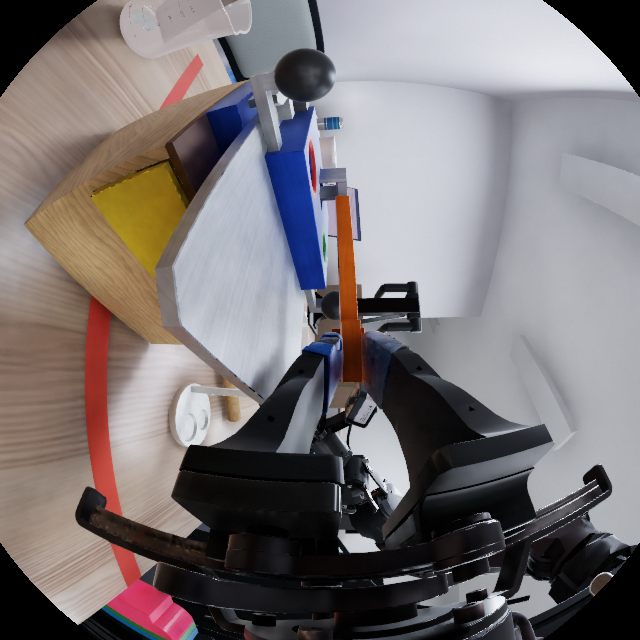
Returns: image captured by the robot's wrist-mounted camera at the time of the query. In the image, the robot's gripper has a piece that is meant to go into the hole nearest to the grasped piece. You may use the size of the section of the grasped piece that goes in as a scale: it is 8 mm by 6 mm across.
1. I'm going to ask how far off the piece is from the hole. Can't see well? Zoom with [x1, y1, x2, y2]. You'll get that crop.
[290, 140, 390, 240]
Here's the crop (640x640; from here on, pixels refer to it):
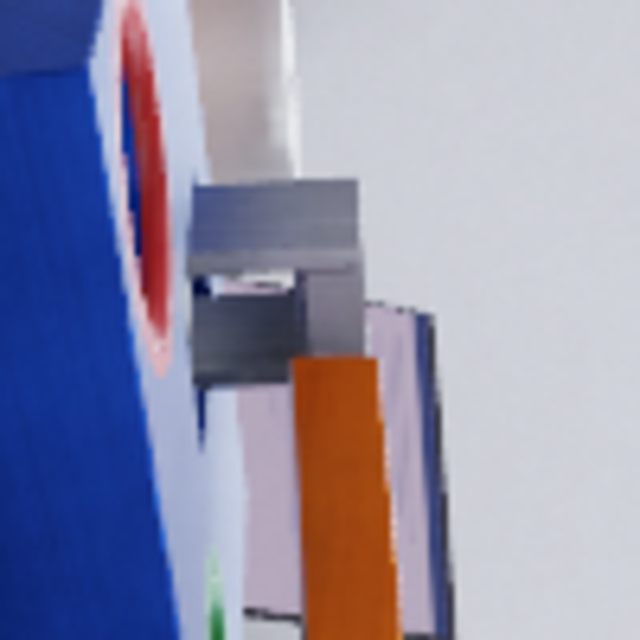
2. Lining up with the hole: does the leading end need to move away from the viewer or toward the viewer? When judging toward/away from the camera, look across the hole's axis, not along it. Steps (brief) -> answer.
Leading end at [333, 369], hole at [238, 320]
Gap along the axis ≈ 5.2 mm
Pushed straight in, it lands at [332, 340]
Its miss has a component of 18.3 px away from the viewer
Scale that way ≈ 8.62 px/mm
Offset = 18.3 / 8.62 = 2.1 mm
Final answer: toward
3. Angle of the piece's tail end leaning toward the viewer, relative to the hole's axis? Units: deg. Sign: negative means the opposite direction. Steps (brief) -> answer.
Leading end at [333, 369]
20 mm back along its center line: [344, 546]
If it were straight, that would be at [337, 499]
The difference has a component of 54.7 px away from the viewer
At about 8.88 px/mm, that's 54.7 / 8.88 = 6.2 mm
Its tail end leans asin(6.2 / 20) = 18° that way, so its leading end points toward the viewer
Final answer: -18
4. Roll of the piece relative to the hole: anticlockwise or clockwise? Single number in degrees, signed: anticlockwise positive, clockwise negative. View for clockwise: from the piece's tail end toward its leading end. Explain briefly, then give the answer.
Across its leading end, its midline runs from [290, 370] to [376, 369]
Matched to the hole, that would run from [290, 371] to [376, 367]
So it's rolled about 4° clockwise
Final answer: -4
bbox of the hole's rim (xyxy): [172, 274, 302, 366]
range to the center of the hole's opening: 16.8 cm
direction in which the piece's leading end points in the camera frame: [-0.01, -0.98, 0.21]
